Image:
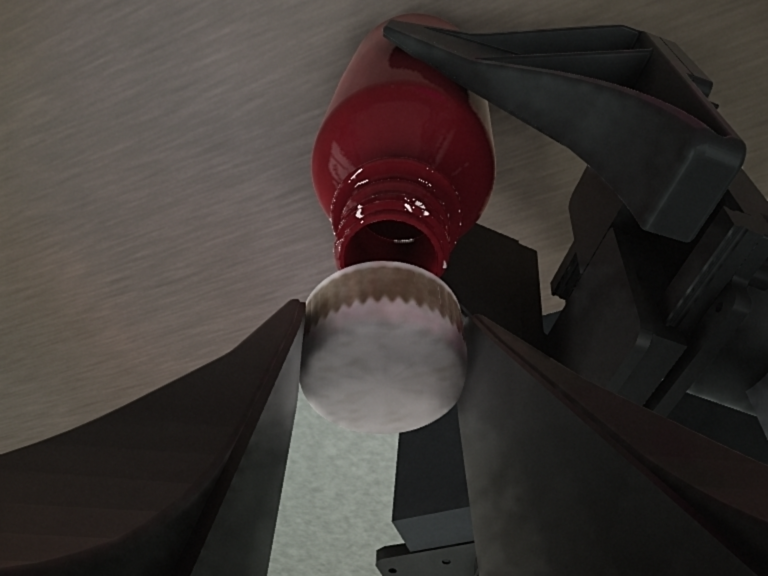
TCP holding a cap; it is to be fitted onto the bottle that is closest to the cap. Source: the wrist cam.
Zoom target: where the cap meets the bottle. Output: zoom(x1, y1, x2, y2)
zoom(260, 90, 600, 430)
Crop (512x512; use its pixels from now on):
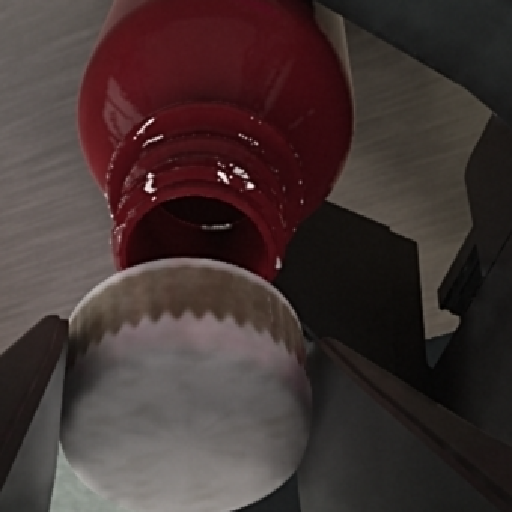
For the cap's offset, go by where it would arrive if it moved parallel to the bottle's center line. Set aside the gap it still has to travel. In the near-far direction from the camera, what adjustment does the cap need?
Move it farther from the camera.
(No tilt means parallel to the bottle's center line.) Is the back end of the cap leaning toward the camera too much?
No
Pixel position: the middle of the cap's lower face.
[182, 352]
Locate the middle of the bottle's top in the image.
[196, 258]
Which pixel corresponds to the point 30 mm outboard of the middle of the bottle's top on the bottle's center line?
[179, 382]
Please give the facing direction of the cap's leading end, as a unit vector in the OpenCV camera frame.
[-0.03, -0.63, 0.78]
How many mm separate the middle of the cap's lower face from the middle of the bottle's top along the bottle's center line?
29.0 mm
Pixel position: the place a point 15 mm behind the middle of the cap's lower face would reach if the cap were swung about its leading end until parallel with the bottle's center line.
[171, 433]
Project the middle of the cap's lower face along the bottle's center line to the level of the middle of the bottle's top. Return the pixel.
[199, 235]
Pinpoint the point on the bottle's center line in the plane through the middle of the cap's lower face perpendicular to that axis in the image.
[180, 378]
